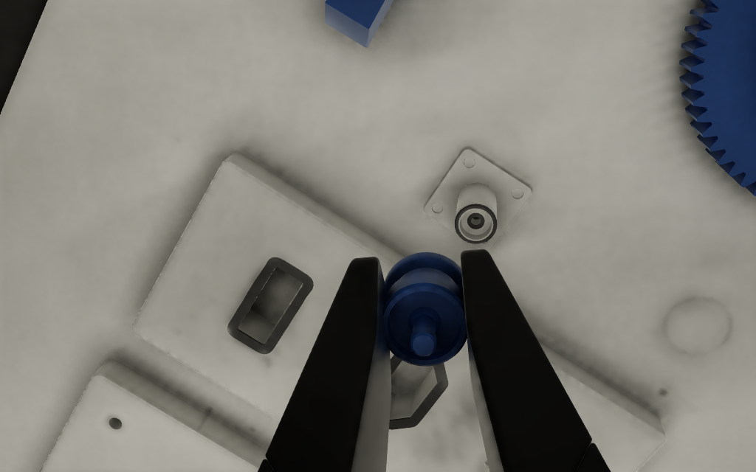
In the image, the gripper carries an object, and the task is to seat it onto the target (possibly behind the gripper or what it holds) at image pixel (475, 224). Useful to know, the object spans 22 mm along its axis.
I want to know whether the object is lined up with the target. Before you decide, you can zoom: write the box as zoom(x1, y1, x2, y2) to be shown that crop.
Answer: zoom(300, 130, 580, 410)
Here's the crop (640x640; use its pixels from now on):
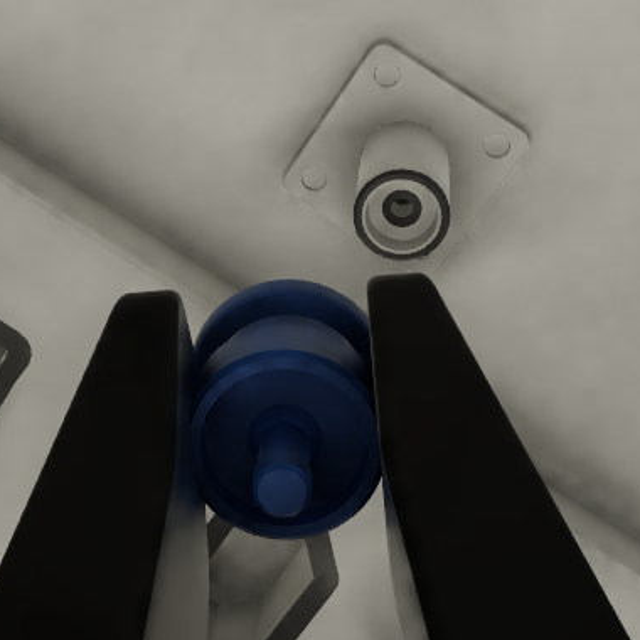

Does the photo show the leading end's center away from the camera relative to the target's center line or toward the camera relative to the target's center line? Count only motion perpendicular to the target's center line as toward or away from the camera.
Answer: Away

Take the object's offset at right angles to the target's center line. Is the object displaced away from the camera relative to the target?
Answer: Yes

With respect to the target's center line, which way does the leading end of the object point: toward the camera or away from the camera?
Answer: Away

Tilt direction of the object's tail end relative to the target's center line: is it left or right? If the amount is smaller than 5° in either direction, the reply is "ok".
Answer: ok

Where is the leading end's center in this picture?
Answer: (288, 371)

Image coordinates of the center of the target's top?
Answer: (401, 217)

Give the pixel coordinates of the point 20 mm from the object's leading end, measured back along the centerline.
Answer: (283, 478)

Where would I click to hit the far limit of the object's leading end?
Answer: (278, 462)

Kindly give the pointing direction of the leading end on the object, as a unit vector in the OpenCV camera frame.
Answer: [0.07, -0.26, 0.96]

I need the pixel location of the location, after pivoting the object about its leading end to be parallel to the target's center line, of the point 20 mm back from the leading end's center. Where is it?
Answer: (263, 503)

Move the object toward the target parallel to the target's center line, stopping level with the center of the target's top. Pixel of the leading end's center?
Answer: (314, 235)

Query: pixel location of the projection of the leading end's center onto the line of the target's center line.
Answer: (393, 350)
